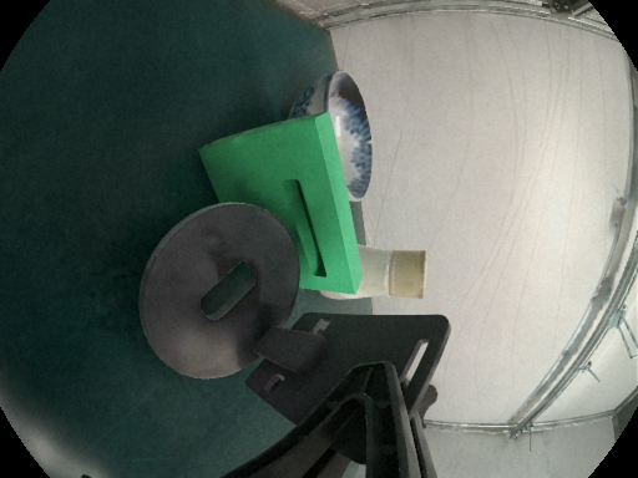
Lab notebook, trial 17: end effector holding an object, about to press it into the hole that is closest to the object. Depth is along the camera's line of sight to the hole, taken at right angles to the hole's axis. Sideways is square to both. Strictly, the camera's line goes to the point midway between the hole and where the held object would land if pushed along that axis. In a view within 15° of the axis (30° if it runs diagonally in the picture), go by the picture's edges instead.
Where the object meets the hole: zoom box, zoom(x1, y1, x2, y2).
zoom(30, 140, 360, 470)
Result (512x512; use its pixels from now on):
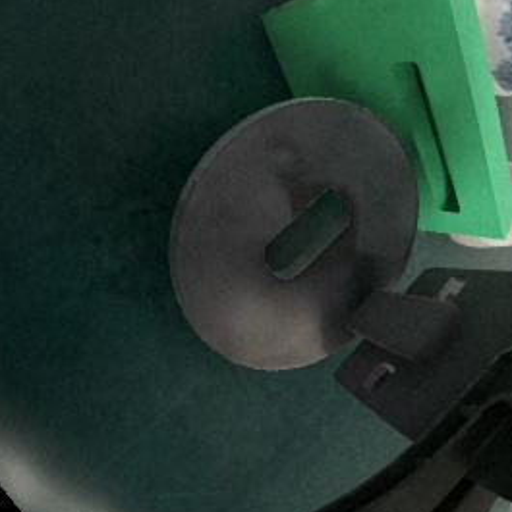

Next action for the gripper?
Swing the object's rear end 9.3° to the right and 11.1° nearer to the camera, pivoting on its leading end. Move the object 4 mm to the right and 8 mm nearer to the camera. Then slide it straight in.
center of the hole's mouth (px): (429, 146)
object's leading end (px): (406, 158)
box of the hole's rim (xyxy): [389, 60, 461, 213]
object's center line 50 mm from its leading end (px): (300, 258)
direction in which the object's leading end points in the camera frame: [0.57, -0.58, 0.58]
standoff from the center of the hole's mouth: 3 mm
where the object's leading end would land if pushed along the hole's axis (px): (410, 153)
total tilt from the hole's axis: 14.4°
